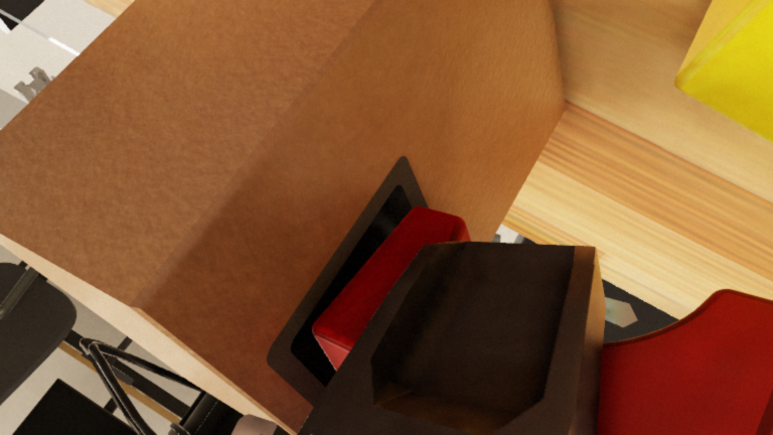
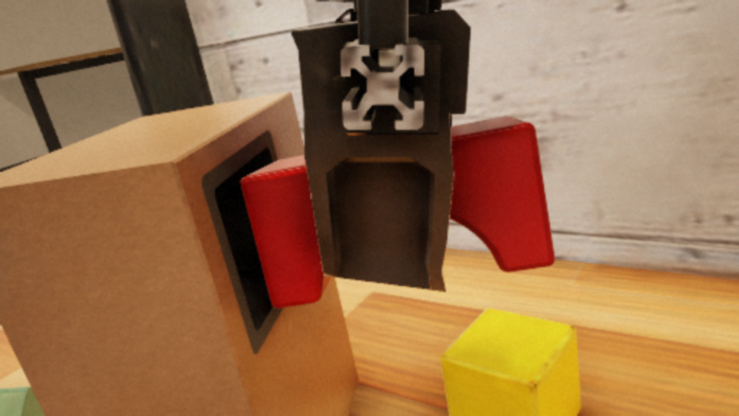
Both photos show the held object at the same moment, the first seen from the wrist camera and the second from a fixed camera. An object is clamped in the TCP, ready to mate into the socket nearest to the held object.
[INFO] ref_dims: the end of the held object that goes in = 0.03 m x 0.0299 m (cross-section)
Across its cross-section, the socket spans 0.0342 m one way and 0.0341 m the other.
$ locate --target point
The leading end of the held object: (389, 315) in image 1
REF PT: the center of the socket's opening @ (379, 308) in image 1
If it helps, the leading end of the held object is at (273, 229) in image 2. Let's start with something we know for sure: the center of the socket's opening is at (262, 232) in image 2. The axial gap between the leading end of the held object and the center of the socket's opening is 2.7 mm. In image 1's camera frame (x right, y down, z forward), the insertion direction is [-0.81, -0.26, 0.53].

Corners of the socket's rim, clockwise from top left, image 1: (399, 180), (445, 280), (362, 424), (287, 348)
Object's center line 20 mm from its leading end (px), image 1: (484, 355)
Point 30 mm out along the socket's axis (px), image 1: (532, 373)
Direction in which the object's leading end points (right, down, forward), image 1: [-0.76, -0.23, 0.61]
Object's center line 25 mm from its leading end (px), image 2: (375, 210)
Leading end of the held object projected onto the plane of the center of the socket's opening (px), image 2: (262, 230)
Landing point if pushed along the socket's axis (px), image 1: (377, 310)

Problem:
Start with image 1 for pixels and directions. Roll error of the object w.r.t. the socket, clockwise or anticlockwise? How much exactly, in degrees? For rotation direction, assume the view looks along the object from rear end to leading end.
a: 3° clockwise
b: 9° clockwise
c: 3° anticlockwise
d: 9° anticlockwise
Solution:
b

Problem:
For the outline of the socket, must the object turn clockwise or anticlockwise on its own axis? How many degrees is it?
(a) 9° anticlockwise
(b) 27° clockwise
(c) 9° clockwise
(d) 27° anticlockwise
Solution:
a

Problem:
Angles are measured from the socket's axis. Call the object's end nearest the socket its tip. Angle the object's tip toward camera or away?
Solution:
toward

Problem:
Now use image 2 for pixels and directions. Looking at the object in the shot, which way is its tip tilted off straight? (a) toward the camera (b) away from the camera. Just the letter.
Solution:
a

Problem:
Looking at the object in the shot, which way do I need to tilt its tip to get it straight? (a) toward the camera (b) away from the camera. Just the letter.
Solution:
b
